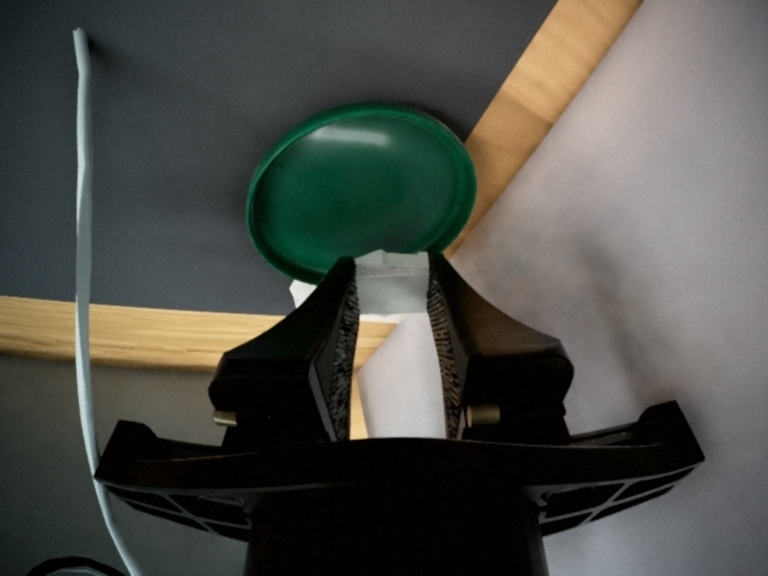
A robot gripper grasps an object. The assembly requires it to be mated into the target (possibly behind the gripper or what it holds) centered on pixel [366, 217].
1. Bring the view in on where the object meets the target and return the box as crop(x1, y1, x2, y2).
crop(140, 50, 510, 420)
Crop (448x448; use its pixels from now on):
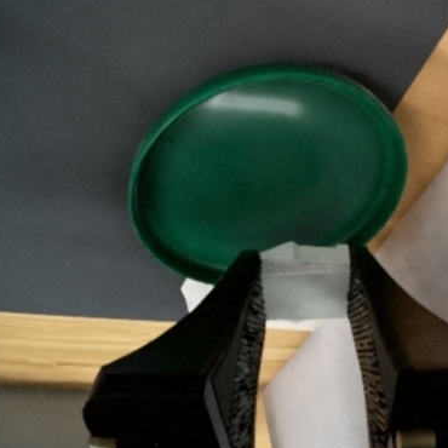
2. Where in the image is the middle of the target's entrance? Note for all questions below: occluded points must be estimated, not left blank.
(274, 203)
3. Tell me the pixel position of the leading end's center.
(304, 275)
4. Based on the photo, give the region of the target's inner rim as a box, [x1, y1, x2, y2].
[135, 79, 404, 285]
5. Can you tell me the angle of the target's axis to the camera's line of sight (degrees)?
44.9°
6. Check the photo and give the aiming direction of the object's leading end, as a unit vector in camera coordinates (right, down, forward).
[-0.01, -0.76, 0.64]
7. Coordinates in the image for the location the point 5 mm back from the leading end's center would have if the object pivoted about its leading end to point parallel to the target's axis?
(307, 287)
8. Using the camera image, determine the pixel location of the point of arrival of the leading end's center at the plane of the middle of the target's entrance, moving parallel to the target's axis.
(292, 235)
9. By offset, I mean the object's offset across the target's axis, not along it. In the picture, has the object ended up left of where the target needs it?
No
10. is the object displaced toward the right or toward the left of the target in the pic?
toward the right
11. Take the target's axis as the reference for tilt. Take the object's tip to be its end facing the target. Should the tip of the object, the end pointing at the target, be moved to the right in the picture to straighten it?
No
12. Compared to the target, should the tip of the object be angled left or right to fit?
Left.
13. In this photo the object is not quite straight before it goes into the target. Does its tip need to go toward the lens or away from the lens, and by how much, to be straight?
Toward the lens, 7.7°
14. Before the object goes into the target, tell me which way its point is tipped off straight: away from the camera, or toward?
Away
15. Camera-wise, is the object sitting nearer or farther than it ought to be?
farther
